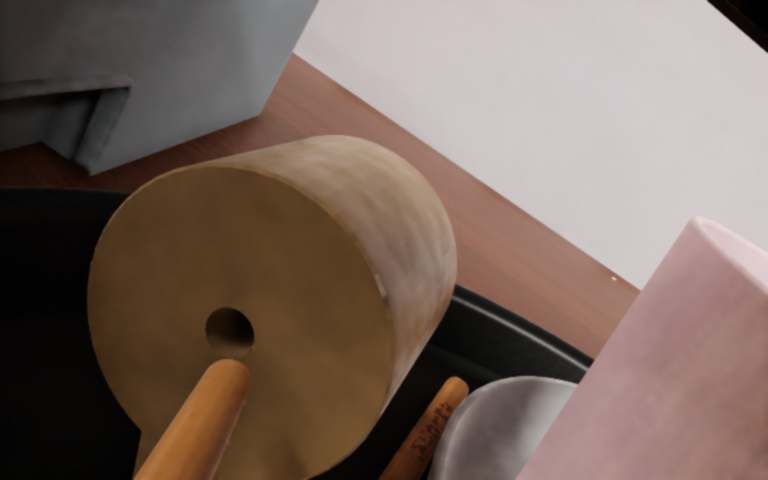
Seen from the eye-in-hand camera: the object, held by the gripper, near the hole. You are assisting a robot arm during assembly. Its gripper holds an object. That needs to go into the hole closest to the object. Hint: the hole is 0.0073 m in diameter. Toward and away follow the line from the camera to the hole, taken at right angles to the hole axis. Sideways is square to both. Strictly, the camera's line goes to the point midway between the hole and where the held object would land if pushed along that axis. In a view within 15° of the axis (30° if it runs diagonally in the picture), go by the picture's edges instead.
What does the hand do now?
Swing the object's rear end 9.5° toward the top of the picture and 12.3° to the far side, pivoting on its leading end. Move the object 4.4 mm toward the top of the picture and 4.0 mm to the far side. Then push it straight in.
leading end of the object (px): [229, 377]
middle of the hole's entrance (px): [229, 333]
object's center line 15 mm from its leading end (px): [196, 439]
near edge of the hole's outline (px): [248, 318]
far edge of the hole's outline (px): [211, 347]
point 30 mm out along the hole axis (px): [79, 439]
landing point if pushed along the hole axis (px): [269, 344]
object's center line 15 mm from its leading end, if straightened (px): [157, 437]
